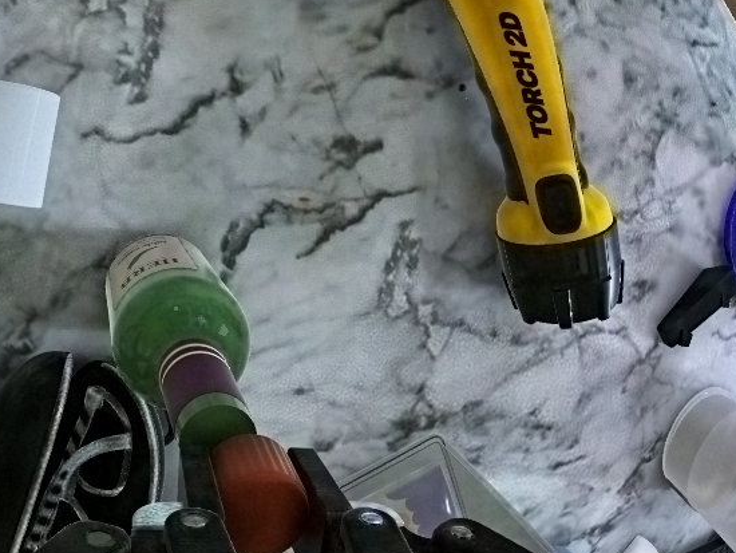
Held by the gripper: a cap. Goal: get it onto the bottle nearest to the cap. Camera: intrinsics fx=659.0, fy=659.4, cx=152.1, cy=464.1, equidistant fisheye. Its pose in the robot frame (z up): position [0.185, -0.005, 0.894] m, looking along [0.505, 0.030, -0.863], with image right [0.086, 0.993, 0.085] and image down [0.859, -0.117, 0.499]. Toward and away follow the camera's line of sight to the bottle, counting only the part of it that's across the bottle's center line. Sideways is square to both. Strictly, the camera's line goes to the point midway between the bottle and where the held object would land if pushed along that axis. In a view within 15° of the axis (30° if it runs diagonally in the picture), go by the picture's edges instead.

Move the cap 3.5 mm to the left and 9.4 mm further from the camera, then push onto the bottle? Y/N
No. That move goes the wrong way. Tilt the cap's back end 5° further from the camera, pivoting on its leading end. Shift the cap 3.5 mm to the left and 9.4 mm nearer to the camera. Then slide it straight on.

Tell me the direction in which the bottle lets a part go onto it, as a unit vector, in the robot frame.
[0.00, 0.00, -1.00]

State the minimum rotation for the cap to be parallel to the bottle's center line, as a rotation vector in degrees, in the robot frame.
[-3, 5, 0]

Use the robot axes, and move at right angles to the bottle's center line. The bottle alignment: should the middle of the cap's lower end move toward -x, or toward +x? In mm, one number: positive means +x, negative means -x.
-8.0

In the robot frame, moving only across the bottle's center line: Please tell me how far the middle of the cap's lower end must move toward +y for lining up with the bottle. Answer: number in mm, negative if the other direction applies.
-6.1
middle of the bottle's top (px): [218, 441]
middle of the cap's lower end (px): [246, 476]
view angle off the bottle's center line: 30°
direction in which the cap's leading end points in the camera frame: [-0.03, -0.43, 0.90]
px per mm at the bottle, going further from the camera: 3.4
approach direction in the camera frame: [-0.08, -0.50, 0.86]
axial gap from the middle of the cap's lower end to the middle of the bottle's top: 5.7 mm
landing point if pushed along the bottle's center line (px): [242, 465]
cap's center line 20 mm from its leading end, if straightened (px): [264, 520]
